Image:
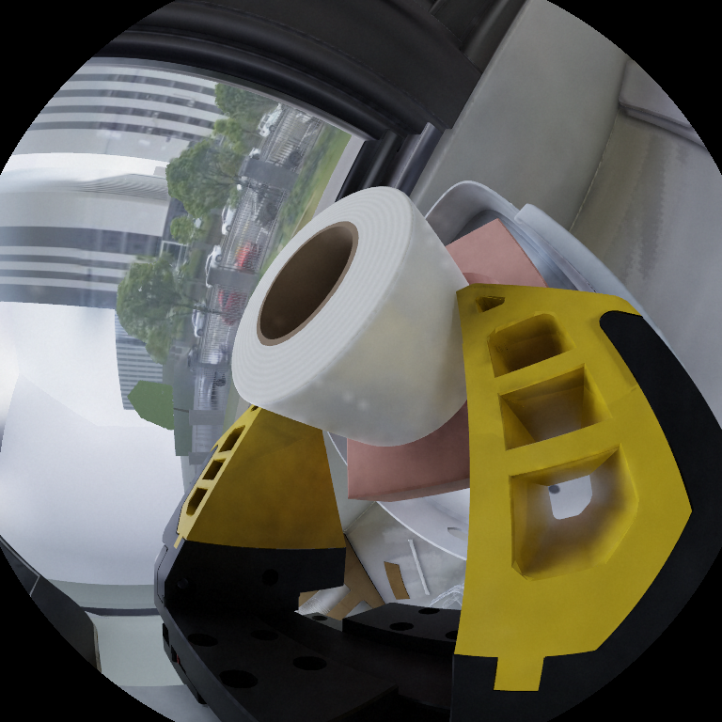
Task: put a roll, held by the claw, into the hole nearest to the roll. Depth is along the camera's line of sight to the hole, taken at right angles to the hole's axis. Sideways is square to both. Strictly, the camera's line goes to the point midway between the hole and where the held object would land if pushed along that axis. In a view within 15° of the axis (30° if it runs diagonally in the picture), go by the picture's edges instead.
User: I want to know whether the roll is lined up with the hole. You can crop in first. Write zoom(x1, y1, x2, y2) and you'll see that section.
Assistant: zoom(250, 190, 650, 590)
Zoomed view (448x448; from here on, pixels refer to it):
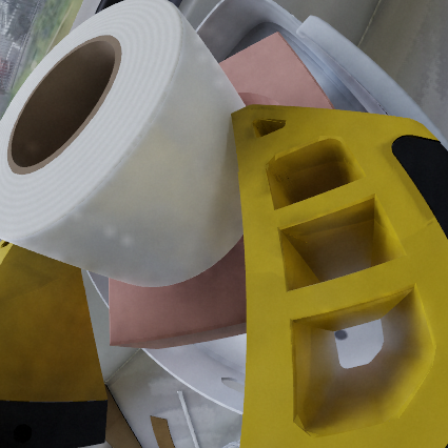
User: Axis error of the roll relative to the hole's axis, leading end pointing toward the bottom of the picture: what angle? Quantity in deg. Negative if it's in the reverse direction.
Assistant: 0
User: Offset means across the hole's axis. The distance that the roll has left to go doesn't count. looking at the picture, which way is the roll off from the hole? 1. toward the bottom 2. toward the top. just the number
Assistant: 1
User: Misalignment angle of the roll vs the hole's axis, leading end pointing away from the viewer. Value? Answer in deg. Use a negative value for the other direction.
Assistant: +1
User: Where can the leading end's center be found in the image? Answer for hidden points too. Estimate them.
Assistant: (163, 180)
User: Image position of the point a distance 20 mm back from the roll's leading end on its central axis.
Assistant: (120, 147)
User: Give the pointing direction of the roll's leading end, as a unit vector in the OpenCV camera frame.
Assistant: [0.63, 0.41, 0.66]
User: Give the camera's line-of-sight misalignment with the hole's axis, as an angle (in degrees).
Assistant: 40
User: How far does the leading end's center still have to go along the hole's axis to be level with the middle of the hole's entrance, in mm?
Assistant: 20.8 mm
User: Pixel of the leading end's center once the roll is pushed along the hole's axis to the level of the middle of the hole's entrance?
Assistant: (196, 206)
